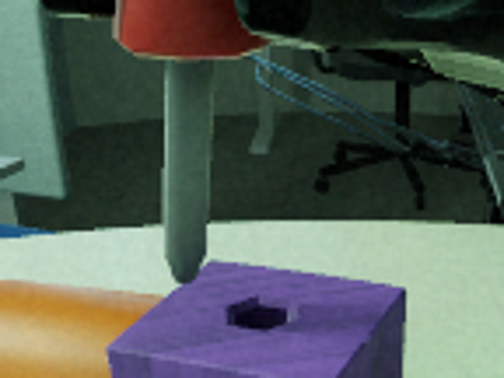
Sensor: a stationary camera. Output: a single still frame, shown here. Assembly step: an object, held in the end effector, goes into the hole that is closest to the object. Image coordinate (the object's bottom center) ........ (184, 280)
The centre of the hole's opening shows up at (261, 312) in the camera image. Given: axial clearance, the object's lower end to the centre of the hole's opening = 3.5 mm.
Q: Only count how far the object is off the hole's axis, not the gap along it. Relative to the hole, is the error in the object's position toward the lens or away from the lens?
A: Away from the lens

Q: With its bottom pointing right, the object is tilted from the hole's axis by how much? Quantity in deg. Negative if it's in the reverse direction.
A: -7

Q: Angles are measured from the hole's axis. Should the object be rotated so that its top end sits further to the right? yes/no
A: no

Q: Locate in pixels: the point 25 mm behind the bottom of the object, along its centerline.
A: (192, 37)

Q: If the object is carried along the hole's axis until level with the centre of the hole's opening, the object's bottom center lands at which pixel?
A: (188, 311)

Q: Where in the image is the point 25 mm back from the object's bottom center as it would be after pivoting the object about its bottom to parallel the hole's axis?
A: (160, 38)

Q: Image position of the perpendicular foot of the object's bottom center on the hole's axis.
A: (259, 281)
